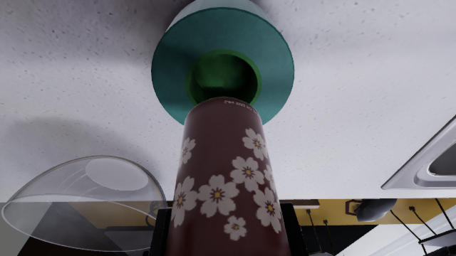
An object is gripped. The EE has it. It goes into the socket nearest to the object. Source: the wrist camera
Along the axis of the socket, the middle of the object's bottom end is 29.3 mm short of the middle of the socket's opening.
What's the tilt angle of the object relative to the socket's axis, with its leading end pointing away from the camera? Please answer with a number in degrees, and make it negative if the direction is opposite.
-5

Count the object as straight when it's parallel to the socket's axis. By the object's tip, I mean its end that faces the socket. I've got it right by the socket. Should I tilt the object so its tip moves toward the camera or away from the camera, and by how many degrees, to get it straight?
Tip away from the camera, 5°
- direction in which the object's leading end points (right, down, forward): [-0.04, -0.75, 0.66]

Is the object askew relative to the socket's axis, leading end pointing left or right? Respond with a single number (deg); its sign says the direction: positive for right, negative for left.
-1

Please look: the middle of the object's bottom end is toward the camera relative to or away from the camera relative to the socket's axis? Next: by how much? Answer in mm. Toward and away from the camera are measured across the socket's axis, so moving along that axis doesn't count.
away, 10.5 mm

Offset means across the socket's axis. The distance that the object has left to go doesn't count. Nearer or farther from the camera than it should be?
farther
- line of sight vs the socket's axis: 31°
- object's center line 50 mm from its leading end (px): (225, 178)
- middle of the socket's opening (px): (223, 87)
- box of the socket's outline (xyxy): [189, 54, 257, 114]
